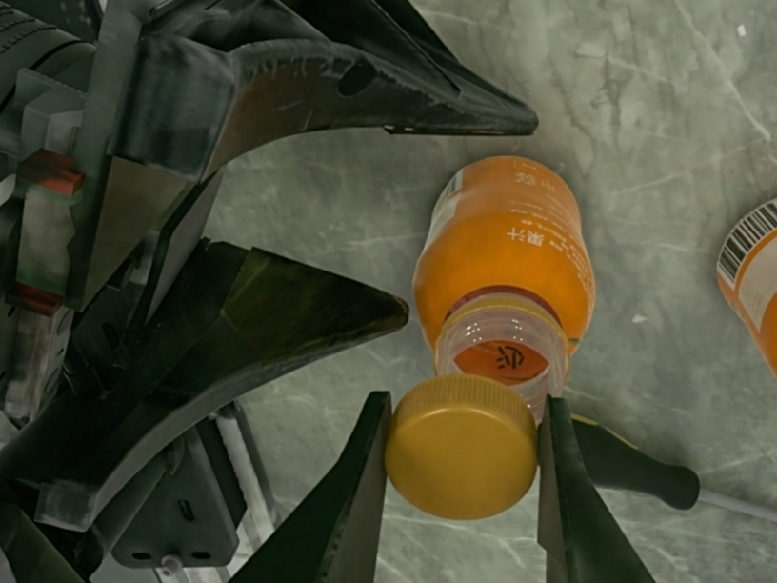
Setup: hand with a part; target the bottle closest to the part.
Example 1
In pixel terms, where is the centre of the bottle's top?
(500, 387)

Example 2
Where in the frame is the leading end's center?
(463, 432)

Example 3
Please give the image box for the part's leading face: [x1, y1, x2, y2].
[391, 373, 536, 487]

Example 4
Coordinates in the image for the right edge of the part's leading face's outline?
(536, 438)

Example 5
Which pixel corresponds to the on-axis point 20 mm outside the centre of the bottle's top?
(498, 440)

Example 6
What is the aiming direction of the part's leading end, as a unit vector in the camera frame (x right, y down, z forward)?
[0.03, -0.41, 0.91]

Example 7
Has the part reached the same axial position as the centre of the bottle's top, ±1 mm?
No

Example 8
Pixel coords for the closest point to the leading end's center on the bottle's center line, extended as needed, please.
(499, 402)

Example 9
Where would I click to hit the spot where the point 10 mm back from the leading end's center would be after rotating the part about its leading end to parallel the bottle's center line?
(460, 460)

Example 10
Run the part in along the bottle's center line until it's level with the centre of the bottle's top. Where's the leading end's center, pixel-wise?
(465, 417)

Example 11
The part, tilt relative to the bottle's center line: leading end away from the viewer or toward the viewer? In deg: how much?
1° away

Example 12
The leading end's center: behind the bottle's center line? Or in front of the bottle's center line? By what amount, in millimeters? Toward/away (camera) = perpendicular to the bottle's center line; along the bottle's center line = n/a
11.7 mm behind

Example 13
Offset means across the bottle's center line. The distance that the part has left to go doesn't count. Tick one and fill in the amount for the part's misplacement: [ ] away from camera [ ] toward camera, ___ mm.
Away from camera, 11.7 mm

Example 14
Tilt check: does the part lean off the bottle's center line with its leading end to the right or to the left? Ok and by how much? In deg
1° left
